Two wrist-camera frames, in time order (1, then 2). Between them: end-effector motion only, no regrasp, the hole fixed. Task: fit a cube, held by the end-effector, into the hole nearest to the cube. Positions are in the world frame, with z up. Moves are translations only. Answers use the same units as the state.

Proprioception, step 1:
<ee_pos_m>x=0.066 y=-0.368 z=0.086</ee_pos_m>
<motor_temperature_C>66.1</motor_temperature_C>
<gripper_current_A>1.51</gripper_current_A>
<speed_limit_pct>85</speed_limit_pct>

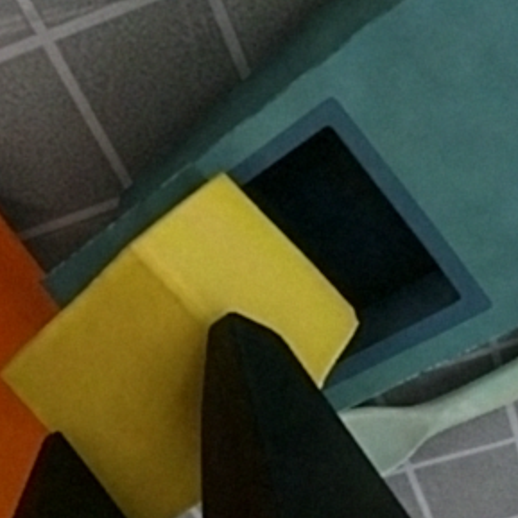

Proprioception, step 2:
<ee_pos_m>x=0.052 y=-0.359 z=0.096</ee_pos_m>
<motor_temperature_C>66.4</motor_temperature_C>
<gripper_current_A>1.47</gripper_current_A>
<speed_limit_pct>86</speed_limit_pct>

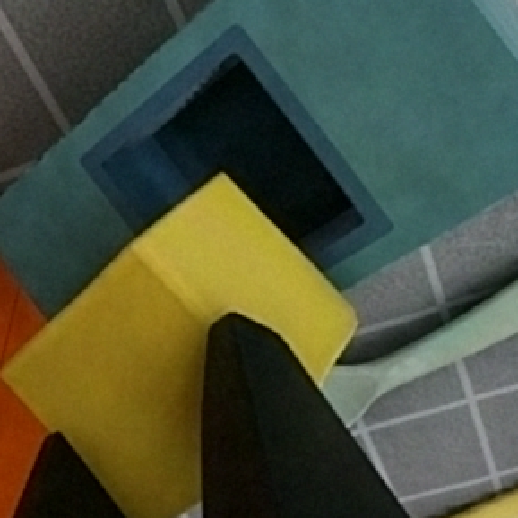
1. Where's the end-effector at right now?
x=0.052 y=-0.359 z=0.096

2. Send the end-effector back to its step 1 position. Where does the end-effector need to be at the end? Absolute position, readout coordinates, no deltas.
x=0.066 y=-0.368 z=0.086

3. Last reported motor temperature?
66.4 C

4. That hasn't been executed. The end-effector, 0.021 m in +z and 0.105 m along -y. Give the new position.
x=0.052 y=-0.464 z=0.117
